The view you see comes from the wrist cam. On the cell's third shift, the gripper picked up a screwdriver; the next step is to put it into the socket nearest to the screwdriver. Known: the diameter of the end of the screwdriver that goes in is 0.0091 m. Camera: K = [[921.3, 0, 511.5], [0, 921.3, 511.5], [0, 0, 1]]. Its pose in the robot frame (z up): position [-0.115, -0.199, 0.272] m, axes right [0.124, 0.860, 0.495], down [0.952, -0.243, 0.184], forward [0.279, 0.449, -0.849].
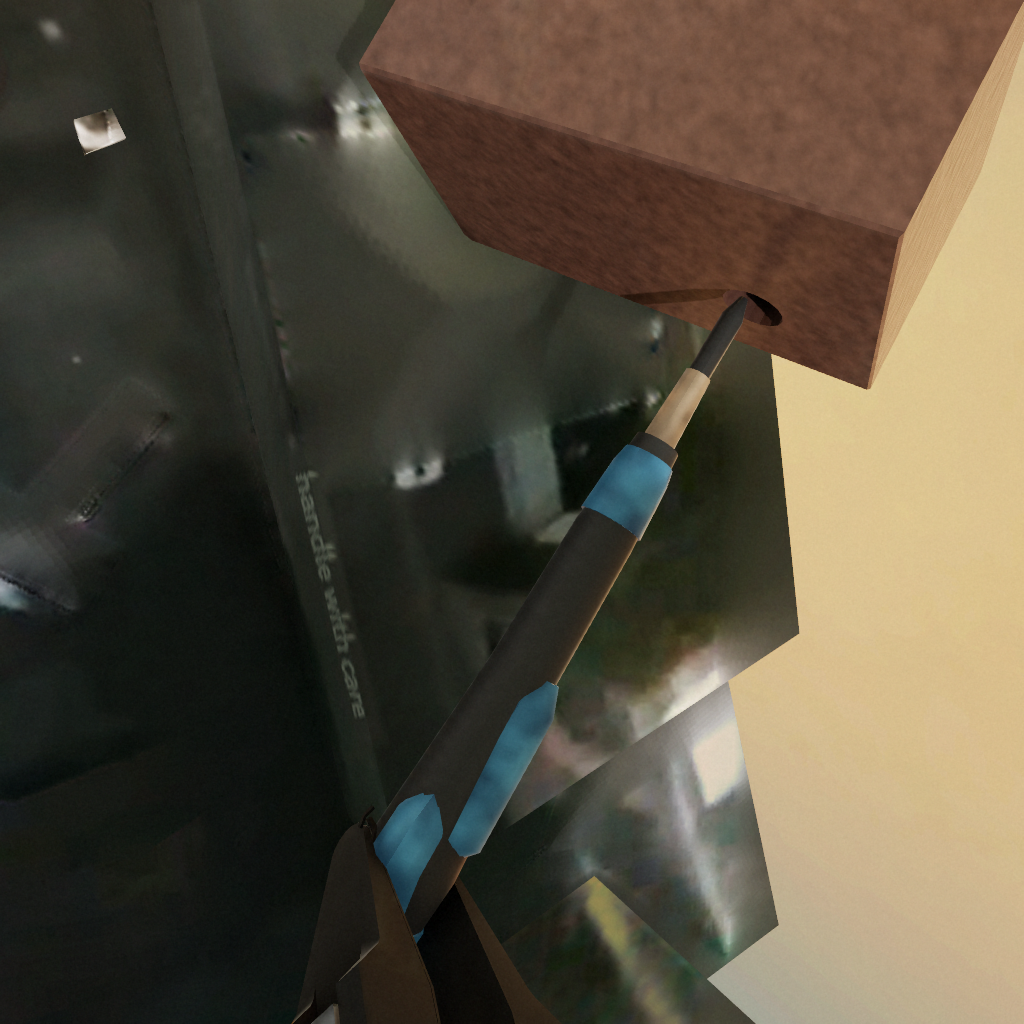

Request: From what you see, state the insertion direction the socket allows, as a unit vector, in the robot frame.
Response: [-0.75, 0.66, 0.00]
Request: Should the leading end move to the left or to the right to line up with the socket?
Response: right
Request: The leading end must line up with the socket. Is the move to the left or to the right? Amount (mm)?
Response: right, 2.1 mm
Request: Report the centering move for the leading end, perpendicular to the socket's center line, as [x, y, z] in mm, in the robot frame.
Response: [3.7, 4.2, -3.6]
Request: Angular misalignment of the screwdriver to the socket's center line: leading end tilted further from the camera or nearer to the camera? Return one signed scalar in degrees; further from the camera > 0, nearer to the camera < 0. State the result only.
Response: 0.6
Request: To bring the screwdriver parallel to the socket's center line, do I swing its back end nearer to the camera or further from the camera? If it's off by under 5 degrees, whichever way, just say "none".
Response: none
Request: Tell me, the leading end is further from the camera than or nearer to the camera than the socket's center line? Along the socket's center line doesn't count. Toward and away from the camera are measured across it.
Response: nearer
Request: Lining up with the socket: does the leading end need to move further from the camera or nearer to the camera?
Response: further
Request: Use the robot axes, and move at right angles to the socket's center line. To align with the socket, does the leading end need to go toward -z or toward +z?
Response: -z
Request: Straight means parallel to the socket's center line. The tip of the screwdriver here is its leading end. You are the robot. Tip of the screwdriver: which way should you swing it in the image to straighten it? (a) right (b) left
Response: b
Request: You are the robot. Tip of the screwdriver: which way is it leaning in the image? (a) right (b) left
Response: a
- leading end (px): (743, 298)
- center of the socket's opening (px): (752, 308)
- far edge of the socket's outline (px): (746, 319)
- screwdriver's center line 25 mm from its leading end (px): (672, 419)
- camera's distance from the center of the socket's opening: 17.6 cm
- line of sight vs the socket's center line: 67.5 degrees
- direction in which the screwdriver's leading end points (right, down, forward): [0.52, -0.85, 0.09]
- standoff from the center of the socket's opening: 1.7 mm
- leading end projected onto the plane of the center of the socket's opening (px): (748, 290)
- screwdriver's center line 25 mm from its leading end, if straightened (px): (678, 423)
